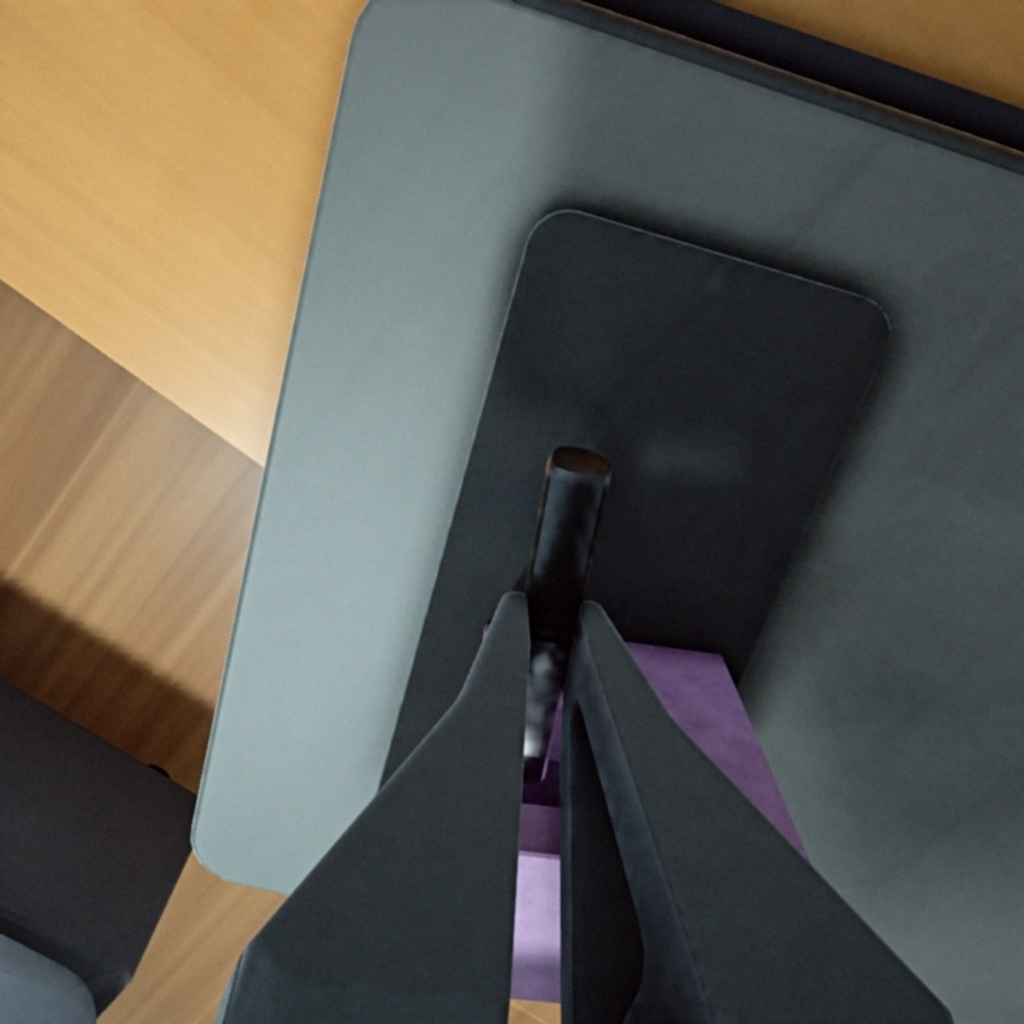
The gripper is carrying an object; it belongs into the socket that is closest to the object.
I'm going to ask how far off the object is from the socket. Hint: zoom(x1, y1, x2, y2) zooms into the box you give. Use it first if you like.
zoom(380, 570, 690, 880)
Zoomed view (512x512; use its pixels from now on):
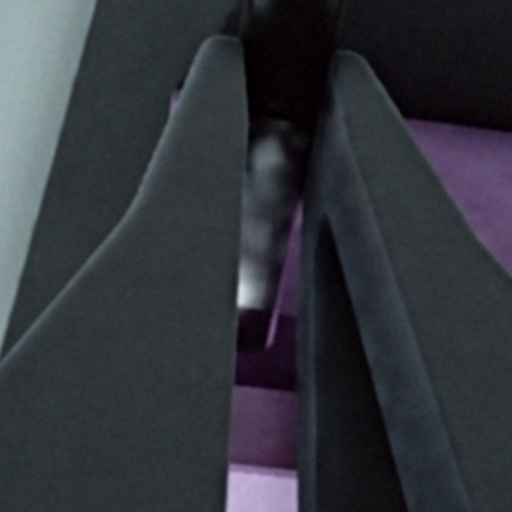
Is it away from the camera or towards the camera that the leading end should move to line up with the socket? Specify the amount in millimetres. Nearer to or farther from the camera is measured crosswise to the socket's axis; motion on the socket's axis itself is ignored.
2 mm towards
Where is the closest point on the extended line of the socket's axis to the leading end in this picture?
[264, 339]
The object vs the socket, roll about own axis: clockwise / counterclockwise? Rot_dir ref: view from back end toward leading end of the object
Clockwise
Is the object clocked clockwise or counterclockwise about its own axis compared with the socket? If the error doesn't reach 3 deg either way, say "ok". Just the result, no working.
Clockwise
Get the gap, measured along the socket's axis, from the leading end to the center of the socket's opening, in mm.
1
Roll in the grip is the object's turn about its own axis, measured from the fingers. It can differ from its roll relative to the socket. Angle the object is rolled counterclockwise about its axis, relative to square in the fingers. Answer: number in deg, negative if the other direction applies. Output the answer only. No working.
-6
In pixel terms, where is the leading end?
[232, 323]
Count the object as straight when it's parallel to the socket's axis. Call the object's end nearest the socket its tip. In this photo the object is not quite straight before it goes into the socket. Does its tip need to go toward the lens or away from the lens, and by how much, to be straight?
Toward the lens, 9°
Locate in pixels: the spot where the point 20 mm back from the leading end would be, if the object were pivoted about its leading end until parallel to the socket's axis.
[262, 163]
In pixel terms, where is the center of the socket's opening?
[262, 348]
